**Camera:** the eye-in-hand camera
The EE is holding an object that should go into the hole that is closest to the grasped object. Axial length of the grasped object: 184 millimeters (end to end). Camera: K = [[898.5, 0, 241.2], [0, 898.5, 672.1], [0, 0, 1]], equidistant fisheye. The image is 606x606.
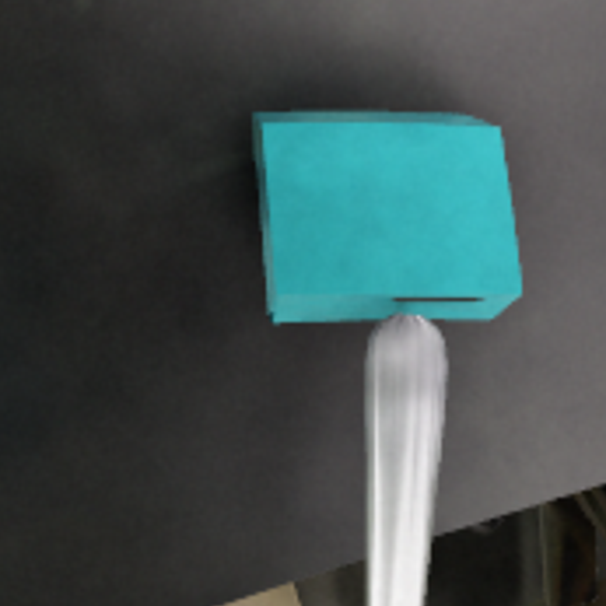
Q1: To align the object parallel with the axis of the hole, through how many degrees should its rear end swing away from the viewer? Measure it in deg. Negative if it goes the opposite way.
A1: -1
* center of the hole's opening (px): (438, 300)
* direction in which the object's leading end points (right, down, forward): [0.03, -0.99, -0.17]
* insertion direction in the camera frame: [-0.07, -0.99, -0.13]
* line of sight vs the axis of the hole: 75°
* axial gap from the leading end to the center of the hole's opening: 2.5 mm
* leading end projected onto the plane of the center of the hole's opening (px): (406, 302)
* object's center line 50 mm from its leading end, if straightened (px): (427, 584)
